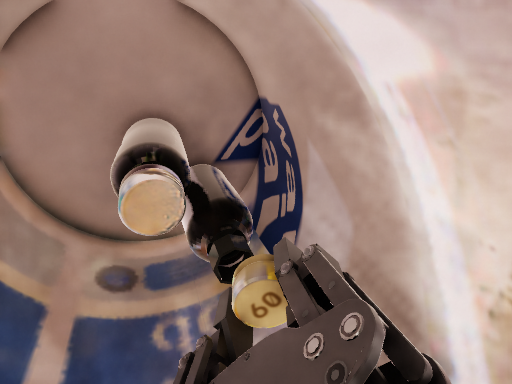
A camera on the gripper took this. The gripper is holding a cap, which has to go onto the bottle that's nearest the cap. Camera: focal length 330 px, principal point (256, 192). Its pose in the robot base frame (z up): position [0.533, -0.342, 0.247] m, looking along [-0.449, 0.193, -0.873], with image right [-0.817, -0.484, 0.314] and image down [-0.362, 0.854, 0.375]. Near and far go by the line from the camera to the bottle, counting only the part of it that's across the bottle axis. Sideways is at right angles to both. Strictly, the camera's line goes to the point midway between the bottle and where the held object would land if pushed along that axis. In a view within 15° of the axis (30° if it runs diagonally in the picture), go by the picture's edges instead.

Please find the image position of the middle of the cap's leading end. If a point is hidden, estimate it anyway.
(264, 279)
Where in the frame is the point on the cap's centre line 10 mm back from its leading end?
(265, 294)
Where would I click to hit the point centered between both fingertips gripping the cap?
(262, 277)
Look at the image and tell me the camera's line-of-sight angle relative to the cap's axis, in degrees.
37
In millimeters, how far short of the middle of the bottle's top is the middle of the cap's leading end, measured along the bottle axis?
21.2 mm
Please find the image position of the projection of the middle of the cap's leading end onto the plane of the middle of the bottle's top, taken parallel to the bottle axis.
(249, 253)
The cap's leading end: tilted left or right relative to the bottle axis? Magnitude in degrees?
16° right
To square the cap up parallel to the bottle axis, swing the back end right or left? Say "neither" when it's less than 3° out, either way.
Right
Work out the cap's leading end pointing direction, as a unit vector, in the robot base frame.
[-0.27, -0.14, -0.95]
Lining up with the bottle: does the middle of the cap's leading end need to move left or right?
Left
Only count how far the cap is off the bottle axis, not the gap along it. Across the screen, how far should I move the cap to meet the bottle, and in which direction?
9.3 mm to the left
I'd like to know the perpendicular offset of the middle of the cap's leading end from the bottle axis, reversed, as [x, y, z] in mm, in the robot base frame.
[3.3, 9.2, 0.0]
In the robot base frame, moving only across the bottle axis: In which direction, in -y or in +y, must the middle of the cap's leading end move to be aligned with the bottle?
+y
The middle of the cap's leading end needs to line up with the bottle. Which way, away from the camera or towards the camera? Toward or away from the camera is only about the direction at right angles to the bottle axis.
Away
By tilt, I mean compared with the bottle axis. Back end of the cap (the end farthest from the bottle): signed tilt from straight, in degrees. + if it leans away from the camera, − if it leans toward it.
-8°
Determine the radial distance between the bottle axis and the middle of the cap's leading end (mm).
9.8
